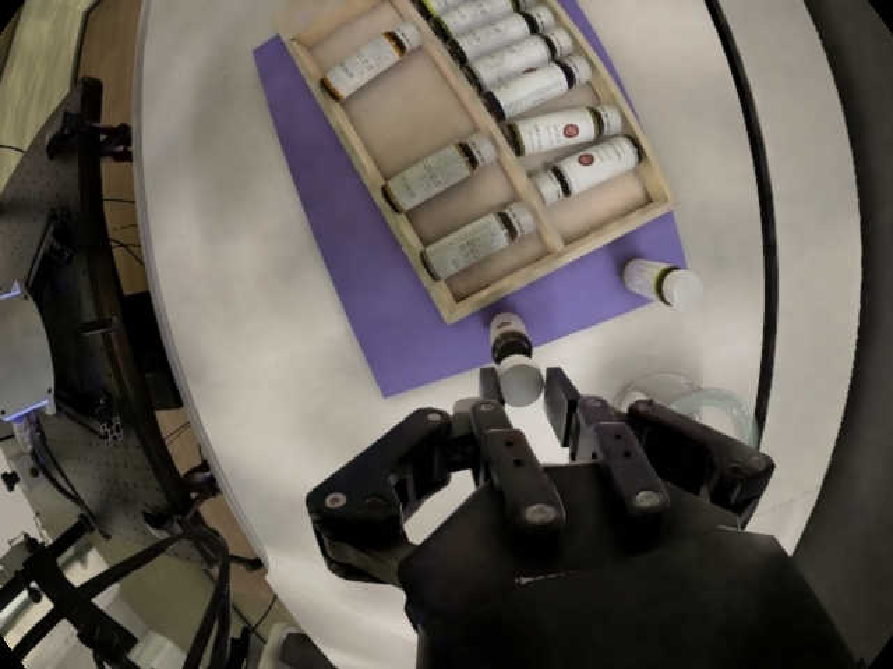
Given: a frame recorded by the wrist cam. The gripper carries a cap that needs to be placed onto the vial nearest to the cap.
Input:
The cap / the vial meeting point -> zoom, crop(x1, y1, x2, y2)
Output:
crop(460, 280, 600, 420)
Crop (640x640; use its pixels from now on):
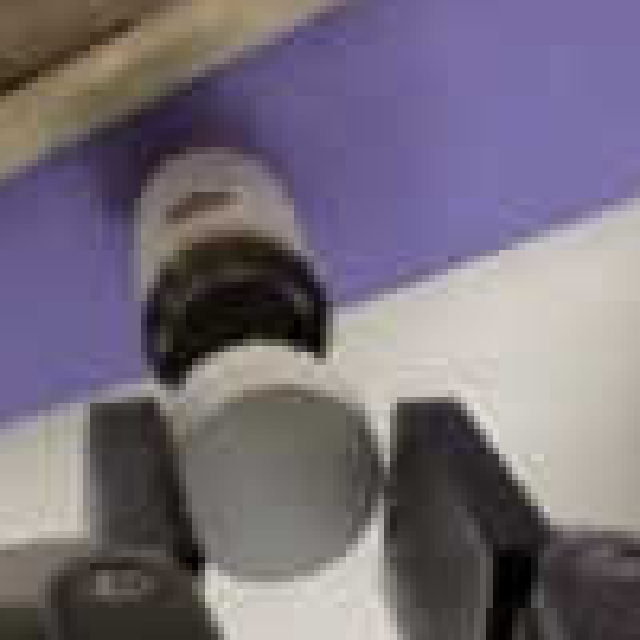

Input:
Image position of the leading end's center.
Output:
x=257, y=435

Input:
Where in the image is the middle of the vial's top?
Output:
x=242, y=353

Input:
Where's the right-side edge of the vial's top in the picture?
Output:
x=317, y=336

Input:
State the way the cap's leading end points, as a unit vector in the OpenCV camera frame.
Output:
[0.02, -0.27, 0.96]

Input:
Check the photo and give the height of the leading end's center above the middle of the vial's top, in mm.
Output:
27.5

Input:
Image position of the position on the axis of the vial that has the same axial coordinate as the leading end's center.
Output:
x=260, y=437

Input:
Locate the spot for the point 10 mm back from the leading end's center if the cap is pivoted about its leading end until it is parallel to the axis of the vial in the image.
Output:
x=265, y=472

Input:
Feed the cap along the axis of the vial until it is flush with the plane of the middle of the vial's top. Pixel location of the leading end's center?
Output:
x=239, y=351

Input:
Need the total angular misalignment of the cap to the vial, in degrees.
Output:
5
